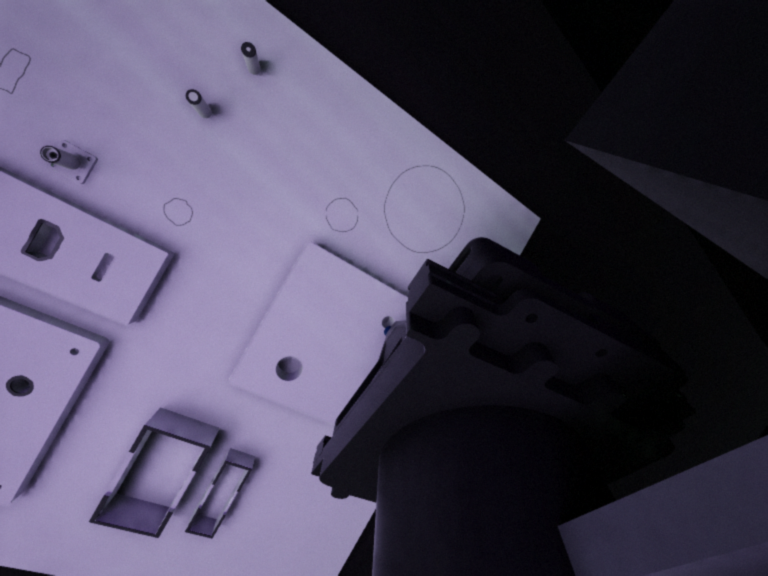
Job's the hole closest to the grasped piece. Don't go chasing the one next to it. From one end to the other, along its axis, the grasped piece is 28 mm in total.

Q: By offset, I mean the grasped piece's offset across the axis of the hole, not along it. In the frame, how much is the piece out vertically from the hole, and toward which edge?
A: 5.8 mm, toward the bottom edge

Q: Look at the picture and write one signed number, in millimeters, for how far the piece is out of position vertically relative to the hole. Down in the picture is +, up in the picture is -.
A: +5.8 mm

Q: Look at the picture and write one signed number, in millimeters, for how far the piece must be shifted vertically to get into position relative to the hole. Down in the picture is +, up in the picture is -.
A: -5.8 mm
